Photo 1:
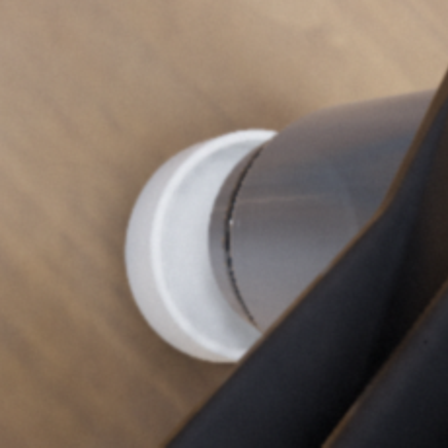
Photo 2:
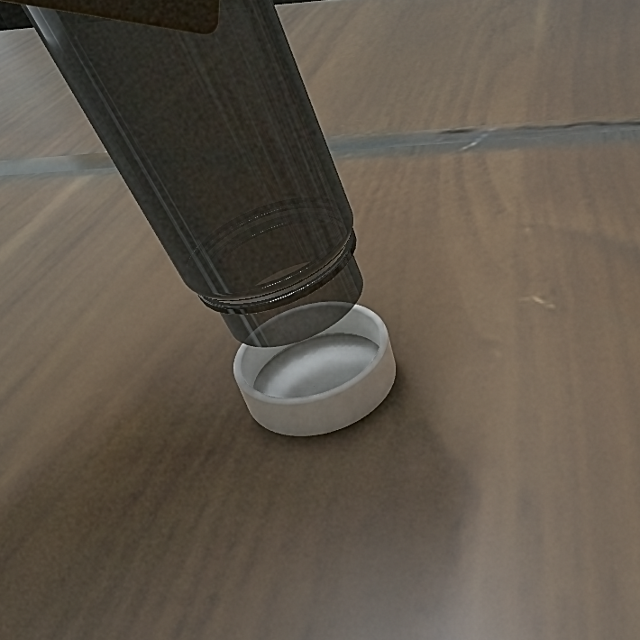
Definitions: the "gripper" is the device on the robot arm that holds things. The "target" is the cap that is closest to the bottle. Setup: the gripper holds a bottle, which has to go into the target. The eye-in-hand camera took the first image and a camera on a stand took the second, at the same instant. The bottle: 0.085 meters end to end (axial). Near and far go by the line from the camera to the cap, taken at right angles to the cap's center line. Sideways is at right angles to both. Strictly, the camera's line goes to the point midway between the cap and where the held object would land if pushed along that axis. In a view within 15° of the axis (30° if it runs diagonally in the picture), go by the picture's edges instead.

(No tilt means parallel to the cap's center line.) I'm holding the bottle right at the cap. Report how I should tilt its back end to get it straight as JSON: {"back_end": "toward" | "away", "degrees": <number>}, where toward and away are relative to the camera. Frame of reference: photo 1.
{"back_end": "away", "degrees": 4}

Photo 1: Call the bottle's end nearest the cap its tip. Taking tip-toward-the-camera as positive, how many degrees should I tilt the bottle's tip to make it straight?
4 degrees

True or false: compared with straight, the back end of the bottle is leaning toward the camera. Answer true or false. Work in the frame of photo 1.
true

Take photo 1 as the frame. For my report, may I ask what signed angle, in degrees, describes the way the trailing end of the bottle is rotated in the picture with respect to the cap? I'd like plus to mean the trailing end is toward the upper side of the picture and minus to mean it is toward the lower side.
-4°

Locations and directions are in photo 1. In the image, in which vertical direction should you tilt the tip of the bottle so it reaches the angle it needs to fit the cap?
Down
